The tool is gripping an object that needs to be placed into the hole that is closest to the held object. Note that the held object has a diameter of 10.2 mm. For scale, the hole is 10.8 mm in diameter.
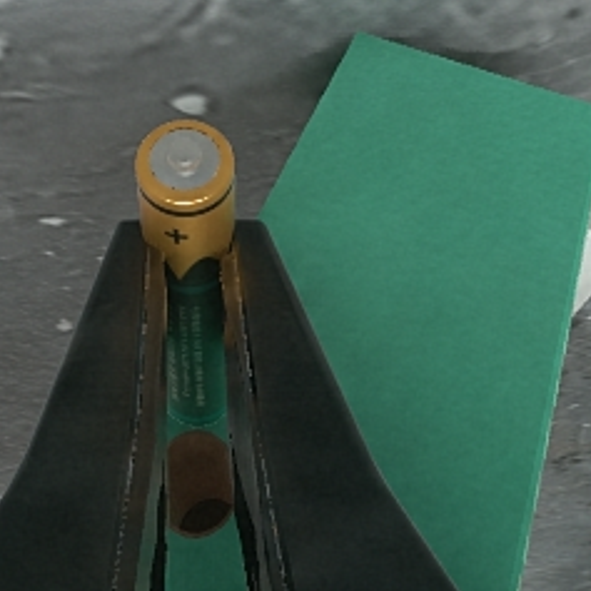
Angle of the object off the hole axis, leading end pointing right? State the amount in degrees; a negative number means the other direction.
-5
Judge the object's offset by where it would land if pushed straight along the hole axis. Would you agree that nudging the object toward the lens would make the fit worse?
No
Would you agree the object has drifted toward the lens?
No
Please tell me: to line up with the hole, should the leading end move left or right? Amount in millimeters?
Left, 3 mm
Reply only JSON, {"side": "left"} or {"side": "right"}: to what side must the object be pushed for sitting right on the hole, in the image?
{"side": "left"}
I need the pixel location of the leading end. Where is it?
[197, 384]
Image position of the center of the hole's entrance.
[195, 481]
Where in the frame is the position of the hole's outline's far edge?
[184, 436]
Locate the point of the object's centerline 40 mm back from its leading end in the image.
[185, 180]
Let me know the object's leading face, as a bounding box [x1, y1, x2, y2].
[157, 342, 236, 430]
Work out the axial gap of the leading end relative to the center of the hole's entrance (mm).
16 mm
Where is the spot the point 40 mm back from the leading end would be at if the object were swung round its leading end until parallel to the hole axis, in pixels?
[149, 183]
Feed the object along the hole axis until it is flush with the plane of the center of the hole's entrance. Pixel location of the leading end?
[211, 443]
